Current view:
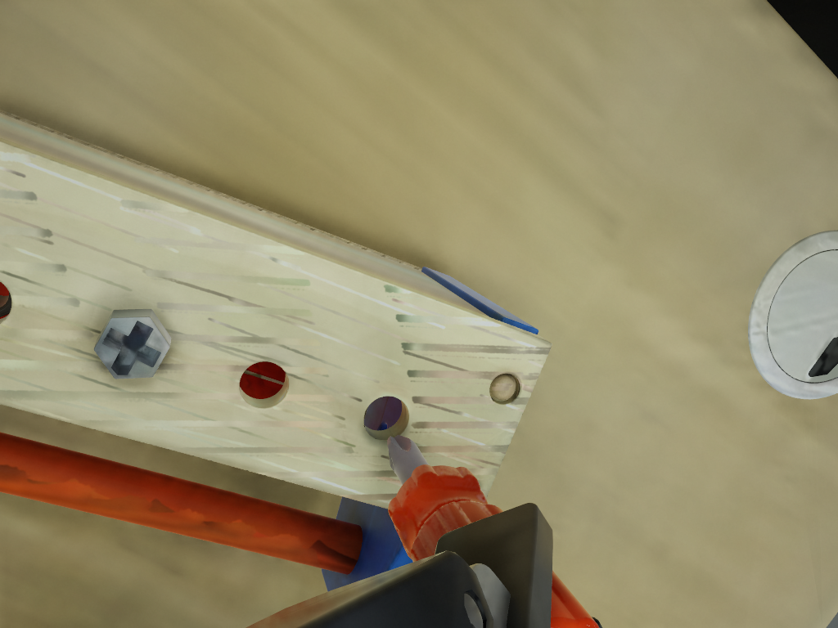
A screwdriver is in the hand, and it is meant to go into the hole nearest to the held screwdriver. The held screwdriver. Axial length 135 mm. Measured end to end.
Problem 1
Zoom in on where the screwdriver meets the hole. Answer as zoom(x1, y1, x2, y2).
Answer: zoom(330, 360, 490, 520)
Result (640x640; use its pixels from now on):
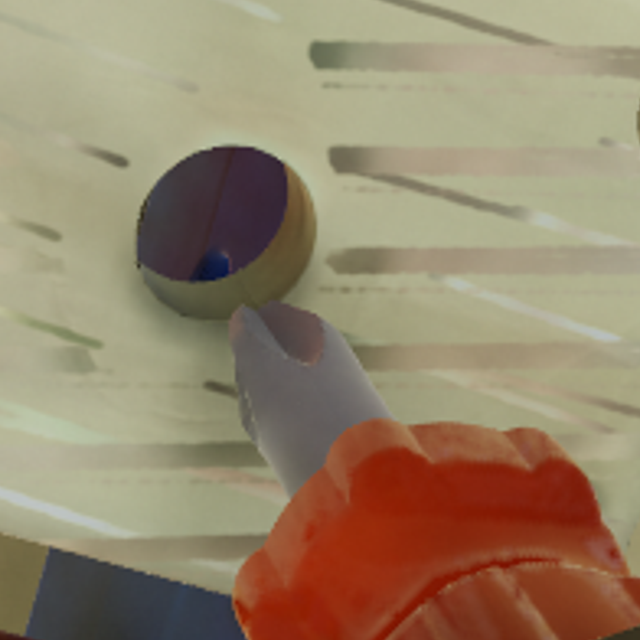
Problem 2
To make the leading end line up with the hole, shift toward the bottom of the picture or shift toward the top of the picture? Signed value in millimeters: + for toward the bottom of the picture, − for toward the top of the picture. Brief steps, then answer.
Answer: Leading end at [258, 327], hole at [226, 234]
Gap along the axis ≈ 2.8 mm
Pushed straight in, it lands at [250, 314]
Its miss has a component of 82.0 px toward the bottom of the picture
Scale that way ≈ 11.74 px/mm
Offset = 82.0 / 11.74 = 7.0 mm
Answer: -7.0
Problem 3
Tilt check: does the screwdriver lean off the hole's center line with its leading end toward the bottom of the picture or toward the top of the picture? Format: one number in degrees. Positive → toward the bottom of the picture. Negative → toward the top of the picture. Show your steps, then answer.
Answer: Leading end at [258, 327]
50 mm back along its center line: [409, 564]
If it were straight, that would be at [437, 609]
The difference has a component of 47.3 px toward the top of the picture
At about 14.04 px/mm, that's 47.3 / 14.04 = 3.4 mm
Its rear end leans asin(3.4 / 50) = 4° that way, so its leading end points toward the bottom of the picture
Answer: 4
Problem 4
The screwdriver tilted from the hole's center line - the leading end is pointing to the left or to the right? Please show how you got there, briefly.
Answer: Leading end at [258, 327]
50 mm back along its center line: [409, 564]
If it were straight, that would be at [437, 609]
The difference has a component of 28.4 px to the left
At about 14.79 px/mm, that's 28.4 / 14.79 = 1.9 mm
Its rear end leans asin(1.9 / 50) = 2° that way, so its leading end points to the right
Answer: Right
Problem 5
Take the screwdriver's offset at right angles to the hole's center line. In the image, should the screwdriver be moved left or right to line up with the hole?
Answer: Left
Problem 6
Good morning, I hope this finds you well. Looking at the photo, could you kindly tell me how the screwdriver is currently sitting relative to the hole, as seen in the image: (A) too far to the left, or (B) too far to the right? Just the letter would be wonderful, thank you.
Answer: B
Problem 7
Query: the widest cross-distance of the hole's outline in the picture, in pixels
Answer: 184
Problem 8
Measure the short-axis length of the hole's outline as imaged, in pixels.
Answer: 168
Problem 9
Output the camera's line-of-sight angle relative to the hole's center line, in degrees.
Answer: 24
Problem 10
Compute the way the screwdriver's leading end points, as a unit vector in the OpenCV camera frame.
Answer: [-0.22, -0.16, 0.96]
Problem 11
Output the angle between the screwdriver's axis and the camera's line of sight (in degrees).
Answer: 21
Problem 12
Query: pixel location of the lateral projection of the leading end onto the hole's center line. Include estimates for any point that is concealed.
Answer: [234, 247]
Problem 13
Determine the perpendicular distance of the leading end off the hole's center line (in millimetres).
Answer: 7.2
